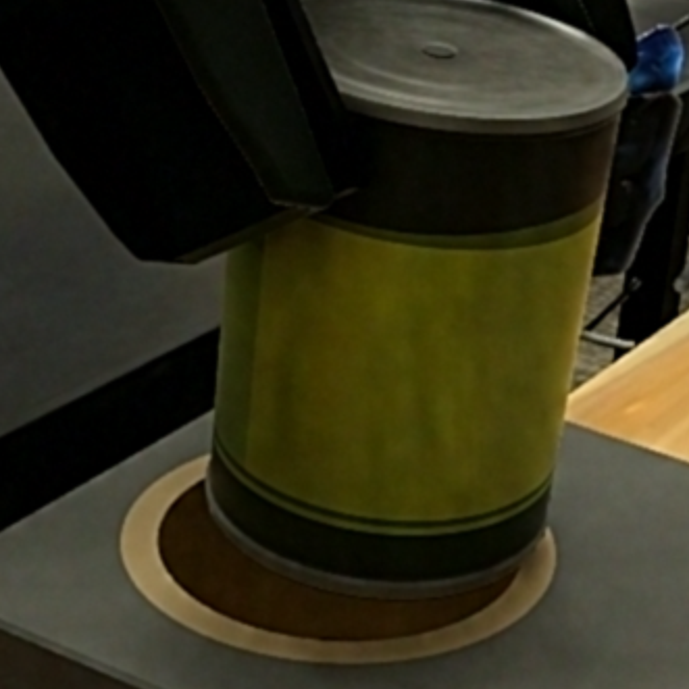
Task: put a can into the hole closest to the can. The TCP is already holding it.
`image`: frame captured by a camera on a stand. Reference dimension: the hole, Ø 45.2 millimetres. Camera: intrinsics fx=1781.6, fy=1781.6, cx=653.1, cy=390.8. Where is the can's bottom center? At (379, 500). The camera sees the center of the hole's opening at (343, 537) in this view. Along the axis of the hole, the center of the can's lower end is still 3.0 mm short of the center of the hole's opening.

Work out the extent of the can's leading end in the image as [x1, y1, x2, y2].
[204, 413, 547, 601]
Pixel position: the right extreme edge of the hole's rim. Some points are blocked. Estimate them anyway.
(522, 547)
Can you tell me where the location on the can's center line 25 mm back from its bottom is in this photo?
(402, 327)
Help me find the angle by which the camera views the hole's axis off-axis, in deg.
58
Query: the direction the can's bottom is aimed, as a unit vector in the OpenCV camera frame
[-0.18, 0.86, 0.47]
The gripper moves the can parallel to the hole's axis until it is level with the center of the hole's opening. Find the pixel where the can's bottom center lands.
(377, 520)
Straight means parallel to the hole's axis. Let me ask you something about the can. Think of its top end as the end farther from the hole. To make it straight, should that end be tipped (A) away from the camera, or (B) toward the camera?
A
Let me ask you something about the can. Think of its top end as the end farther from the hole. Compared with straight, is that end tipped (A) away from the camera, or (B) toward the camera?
B
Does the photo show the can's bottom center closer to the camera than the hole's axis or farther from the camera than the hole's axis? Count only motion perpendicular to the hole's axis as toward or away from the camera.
Farther
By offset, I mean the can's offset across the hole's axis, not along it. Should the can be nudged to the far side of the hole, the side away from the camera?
No
